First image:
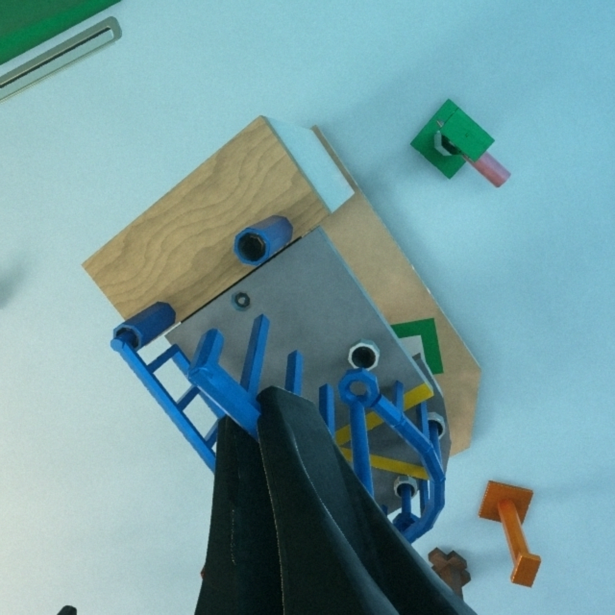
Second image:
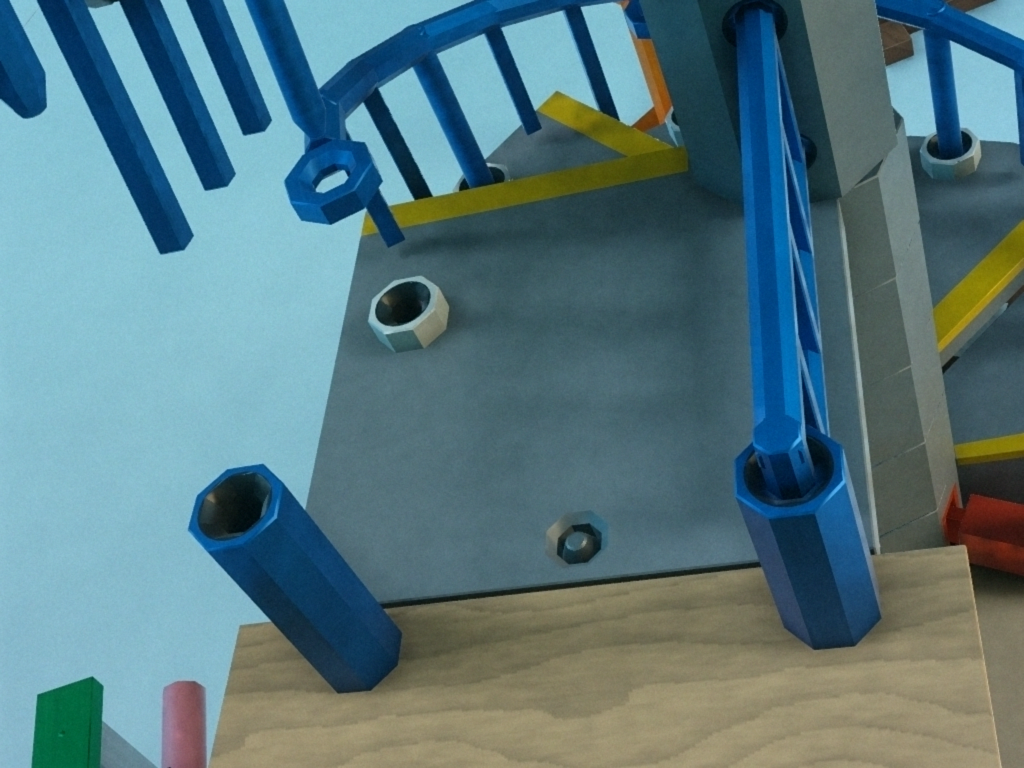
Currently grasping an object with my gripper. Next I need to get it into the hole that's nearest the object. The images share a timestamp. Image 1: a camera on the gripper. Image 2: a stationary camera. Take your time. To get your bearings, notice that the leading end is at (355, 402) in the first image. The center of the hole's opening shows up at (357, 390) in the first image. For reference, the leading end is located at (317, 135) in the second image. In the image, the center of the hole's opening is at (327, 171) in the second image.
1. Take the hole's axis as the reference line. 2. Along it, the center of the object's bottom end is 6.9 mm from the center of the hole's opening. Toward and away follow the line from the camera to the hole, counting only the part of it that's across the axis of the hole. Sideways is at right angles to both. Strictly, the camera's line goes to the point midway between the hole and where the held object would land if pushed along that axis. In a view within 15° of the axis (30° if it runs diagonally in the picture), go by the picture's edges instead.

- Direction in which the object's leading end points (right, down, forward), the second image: [0.28, 0.80, 0.53]
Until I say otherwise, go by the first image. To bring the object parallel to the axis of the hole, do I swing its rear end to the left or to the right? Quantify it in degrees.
Left, 10°
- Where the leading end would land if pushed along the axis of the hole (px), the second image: (334, 165)
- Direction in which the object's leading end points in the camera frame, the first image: [0.02, -0.50, 0.87]
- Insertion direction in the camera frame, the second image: [0.32, 0.61, 0.72]
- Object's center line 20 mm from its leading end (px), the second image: (274, 25)
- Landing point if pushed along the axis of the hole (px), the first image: (357, 394)
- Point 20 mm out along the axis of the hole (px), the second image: (276, 83)
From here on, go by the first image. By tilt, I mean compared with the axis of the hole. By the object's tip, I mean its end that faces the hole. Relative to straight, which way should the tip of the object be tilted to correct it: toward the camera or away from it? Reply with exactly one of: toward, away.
away
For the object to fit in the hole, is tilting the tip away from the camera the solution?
Yes
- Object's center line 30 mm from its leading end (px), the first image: (361, 460)
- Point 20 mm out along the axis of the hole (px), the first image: (353, 415)
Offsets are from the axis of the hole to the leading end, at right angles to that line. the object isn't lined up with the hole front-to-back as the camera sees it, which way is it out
back, away from the camera
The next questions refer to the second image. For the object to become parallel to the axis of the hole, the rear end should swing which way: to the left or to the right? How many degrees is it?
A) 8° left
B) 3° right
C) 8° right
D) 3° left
A
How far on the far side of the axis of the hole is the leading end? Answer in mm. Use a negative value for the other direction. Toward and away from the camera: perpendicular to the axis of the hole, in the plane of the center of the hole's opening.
1
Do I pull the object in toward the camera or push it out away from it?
Pull it in toward the camera, 1 mm.
